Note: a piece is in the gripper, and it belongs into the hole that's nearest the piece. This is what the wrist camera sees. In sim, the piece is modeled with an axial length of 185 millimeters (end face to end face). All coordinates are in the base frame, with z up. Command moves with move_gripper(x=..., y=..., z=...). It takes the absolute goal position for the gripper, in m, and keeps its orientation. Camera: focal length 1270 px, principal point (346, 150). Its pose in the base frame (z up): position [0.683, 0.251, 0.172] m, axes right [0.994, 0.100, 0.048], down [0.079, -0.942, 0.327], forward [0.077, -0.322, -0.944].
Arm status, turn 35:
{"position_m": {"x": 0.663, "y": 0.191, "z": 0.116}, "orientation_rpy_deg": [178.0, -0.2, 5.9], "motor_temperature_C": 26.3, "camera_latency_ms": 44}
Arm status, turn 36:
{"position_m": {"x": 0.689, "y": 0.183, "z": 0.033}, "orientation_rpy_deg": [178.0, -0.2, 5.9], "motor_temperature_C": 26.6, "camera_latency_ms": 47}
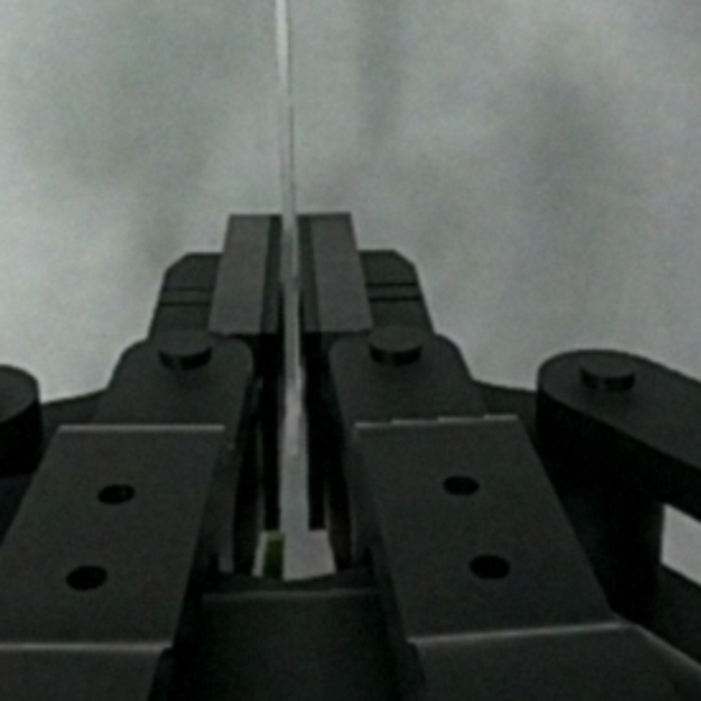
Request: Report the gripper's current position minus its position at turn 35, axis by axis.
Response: {"x": 0.026, "y": -0.008, "z": -0.083}
